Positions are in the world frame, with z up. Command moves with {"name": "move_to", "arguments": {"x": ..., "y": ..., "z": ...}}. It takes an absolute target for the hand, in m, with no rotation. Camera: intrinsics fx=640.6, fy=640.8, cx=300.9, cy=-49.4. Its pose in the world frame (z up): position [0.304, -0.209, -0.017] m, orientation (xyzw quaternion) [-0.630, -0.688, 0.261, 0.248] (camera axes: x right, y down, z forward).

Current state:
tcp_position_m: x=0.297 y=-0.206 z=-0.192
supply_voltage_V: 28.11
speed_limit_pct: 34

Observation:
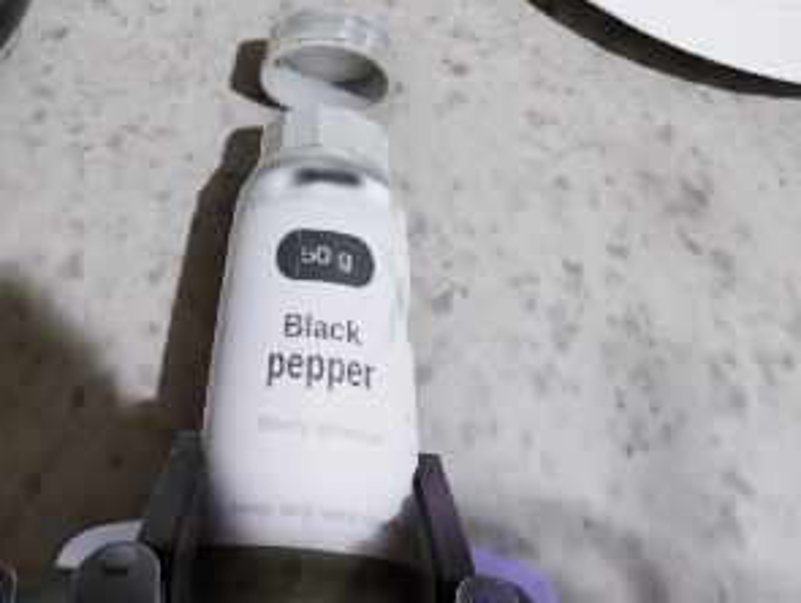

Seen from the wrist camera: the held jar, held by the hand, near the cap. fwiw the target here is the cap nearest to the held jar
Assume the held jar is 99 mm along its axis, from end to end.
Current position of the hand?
x=0.297 y=-0.206 z=-0.192
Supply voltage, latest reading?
28.11 V
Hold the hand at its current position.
{"name": "move_to", "arguments": {"x": 0.297, "y": -0.206, "z": -0.192}}
